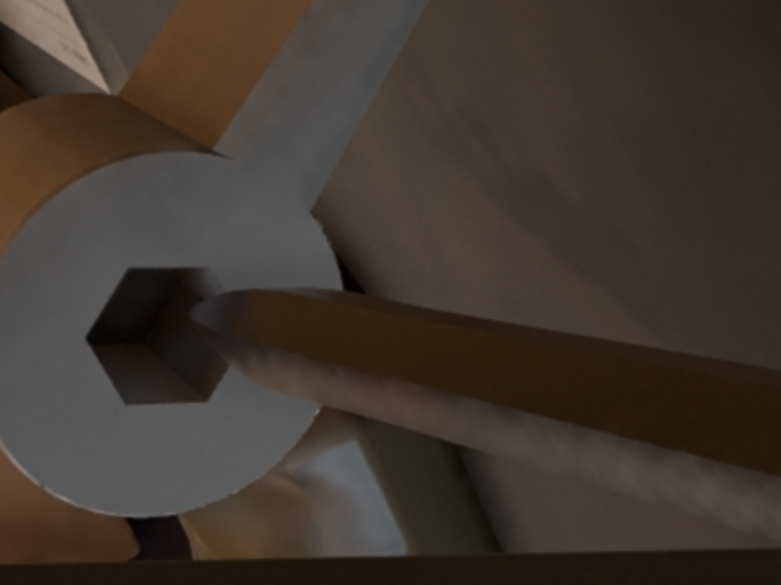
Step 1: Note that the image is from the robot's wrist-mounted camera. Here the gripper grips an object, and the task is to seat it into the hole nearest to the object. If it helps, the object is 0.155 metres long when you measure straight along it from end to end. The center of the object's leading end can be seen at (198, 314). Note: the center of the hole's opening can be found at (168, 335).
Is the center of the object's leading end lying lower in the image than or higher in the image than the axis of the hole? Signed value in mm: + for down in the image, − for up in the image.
-5.2
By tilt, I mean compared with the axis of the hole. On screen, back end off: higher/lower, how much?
Higher, 9°
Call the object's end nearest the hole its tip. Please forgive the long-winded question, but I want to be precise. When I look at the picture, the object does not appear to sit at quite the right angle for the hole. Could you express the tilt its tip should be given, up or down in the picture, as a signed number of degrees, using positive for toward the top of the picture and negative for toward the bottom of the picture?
+9°
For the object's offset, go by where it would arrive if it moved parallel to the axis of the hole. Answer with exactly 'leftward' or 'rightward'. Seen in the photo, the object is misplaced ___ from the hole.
leftward
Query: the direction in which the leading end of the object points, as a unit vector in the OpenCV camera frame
[-0.53, -0.01, 0.84]
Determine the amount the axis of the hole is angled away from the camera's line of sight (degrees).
23°
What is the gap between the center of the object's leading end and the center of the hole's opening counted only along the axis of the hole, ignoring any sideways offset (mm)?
12.2 mm
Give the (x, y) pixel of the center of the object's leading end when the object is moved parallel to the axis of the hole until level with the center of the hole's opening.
(154, 280)
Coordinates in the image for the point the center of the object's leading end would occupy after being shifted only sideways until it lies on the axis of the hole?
(212, 373)
